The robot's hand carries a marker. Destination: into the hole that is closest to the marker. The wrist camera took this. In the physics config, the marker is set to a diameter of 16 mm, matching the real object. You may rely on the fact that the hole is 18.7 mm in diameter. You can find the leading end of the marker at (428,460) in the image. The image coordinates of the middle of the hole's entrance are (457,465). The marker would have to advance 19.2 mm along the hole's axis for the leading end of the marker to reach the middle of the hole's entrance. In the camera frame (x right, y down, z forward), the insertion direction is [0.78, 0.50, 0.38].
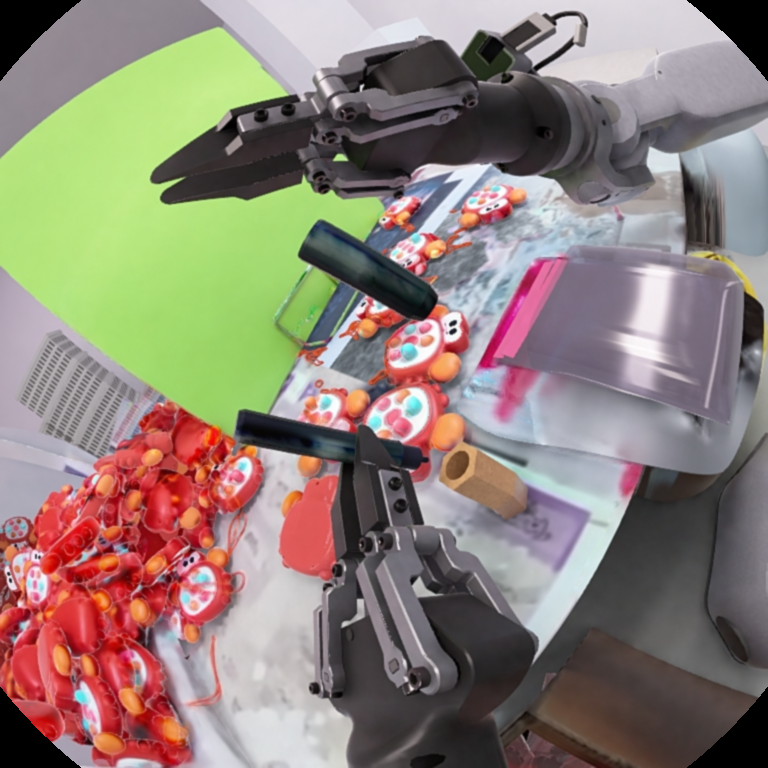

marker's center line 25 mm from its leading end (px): (389,454)
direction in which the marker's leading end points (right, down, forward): [0.87, 0.24, 0.44]
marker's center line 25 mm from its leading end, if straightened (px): (393,441)
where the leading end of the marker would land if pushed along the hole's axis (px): (452,472)
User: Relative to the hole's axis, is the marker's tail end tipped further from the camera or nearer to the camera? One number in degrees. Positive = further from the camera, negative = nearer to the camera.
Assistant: -2
